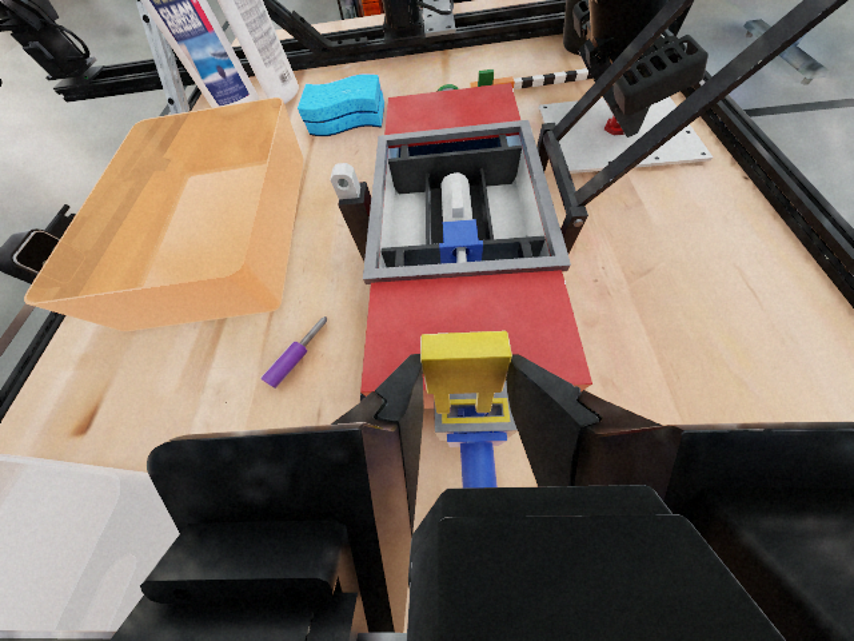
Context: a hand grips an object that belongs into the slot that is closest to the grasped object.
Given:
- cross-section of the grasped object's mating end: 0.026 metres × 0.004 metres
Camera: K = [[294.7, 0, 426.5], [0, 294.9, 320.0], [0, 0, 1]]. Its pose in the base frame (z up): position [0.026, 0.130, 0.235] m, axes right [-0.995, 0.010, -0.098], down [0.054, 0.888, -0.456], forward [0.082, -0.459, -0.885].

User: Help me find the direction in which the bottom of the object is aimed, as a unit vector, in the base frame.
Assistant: [0.01, 0.19, -0.98]

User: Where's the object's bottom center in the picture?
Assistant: (463, 411)

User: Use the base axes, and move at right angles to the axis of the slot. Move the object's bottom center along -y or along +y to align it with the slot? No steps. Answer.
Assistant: -y

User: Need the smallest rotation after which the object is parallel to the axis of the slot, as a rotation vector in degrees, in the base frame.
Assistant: [-11, 1, 0]

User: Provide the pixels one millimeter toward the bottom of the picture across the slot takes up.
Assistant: 2.0

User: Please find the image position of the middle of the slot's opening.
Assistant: (474, 410)

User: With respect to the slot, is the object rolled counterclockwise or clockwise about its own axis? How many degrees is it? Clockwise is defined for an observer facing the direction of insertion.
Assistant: 0°

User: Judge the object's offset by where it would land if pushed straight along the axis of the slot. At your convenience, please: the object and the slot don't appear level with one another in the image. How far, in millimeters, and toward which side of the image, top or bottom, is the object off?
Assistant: Toward the bottom, 1.3 mm

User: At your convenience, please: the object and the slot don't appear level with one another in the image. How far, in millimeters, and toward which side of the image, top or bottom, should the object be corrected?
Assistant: Toward the top, 1.3 mm

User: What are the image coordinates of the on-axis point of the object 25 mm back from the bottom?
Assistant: (463, 390)

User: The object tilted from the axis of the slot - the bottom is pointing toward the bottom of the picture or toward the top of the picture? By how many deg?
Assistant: 11° down

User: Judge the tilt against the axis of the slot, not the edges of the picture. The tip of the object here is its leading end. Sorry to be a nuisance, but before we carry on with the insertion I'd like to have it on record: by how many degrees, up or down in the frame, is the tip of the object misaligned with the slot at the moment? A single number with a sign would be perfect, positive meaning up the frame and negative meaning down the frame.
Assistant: -11°

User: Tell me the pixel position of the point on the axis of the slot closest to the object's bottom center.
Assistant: (475, 408)

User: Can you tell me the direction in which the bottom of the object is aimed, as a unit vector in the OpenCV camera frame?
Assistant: [0.09, 0.61, 0.78]

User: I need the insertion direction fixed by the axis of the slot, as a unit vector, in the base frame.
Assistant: [0.00, 0.00, -1.00]

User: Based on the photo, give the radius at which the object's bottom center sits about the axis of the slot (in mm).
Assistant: 6.4

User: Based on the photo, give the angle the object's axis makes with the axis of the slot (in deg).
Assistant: 11
